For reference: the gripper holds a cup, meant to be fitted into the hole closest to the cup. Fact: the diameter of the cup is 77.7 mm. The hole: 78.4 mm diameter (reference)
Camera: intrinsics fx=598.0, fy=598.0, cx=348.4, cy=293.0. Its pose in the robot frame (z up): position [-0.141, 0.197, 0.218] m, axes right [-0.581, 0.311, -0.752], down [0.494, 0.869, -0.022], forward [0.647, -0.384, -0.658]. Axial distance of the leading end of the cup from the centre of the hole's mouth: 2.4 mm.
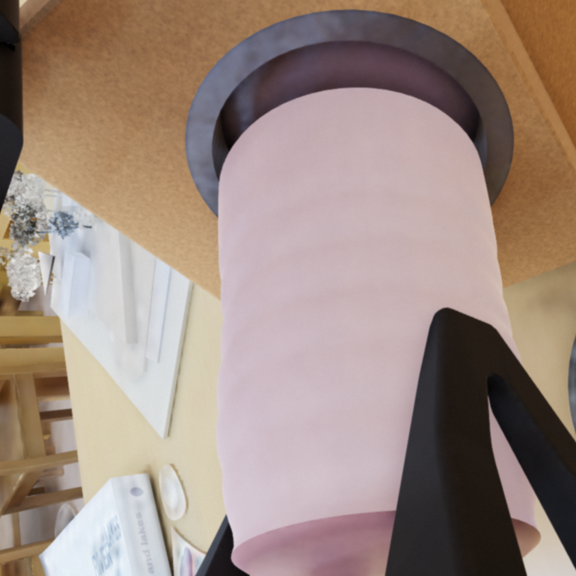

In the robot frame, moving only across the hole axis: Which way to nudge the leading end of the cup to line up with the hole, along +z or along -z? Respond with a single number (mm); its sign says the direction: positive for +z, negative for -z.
+5.6
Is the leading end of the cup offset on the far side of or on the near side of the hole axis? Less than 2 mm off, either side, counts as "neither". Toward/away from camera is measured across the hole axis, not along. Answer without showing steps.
far side
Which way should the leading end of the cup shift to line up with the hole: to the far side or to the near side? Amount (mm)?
9.5 mm to the near side
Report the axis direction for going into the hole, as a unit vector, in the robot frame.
[0.00, -0.92, -0.39]
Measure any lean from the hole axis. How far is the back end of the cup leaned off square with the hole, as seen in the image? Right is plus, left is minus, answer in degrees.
3.1°
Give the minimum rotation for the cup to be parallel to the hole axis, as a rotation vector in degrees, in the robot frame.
[4, 0, 0]
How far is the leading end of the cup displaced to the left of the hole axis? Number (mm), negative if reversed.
-0.6
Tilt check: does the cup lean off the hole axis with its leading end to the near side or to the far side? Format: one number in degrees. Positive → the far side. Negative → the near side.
-1.7
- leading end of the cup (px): [351, 197]
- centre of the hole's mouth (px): [349, 167]
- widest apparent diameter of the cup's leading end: 263 px
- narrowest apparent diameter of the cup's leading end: 190 px
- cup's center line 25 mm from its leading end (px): [356, 262]
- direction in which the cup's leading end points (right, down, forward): [-0.05, -0.81, 0.58]
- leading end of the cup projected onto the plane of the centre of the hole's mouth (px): [351, 192]
